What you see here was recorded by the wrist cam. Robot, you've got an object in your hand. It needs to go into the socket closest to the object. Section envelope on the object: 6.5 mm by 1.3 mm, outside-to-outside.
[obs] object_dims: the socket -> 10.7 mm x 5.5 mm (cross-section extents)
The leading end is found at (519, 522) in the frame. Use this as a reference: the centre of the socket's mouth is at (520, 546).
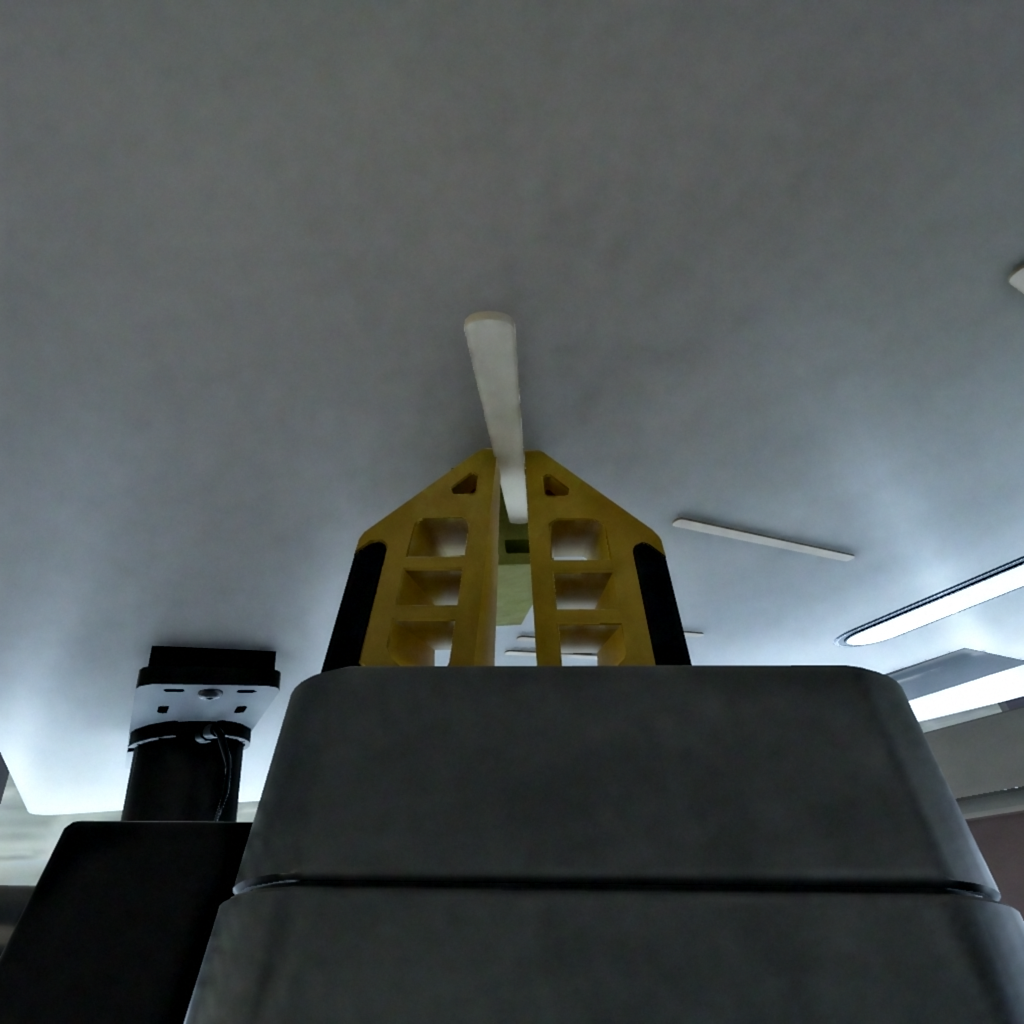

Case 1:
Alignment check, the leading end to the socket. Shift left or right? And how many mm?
Right, 3.6 mm
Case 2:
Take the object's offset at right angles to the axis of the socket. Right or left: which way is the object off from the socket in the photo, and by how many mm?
Left, 3.6 mm
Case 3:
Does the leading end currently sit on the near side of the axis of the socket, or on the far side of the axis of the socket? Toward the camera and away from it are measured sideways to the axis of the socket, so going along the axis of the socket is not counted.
Far side
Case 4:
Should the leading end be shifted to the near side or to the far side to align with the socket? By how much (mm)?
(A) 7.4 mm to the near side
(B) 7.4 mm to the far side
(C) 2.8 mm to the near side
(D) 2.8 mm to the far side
A
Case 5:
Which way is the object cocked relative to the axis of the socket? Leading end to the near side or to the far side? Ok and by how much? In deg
Far side, 26°
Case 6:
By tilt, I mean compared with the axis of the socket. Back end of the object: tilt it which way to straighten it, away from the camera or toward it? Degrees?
Away from the camera, 26°
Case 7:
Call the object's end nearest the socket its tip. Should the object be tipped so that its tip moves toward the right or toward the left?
Its tip should move toward the left.
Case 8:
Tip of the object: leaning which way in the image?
Right
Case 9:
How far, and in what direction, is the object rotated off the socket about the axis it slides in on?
7 degrees clockwise
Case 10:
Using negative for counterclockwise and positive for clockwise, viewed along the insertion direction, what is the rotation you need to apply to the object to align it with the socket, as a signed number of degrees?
-7°
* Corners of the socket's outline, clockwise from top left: (504, 539), (533, 539), (536, 552), (506, 553)
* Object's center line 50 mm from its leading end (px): (514, 488)
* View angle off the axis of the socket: 33°
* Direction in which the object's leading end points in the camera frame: [0.04, 0.20, 0.98]
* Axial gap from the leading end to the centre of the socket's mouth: 2.9 mm
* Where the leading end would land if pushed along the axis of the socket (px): (517, 526)
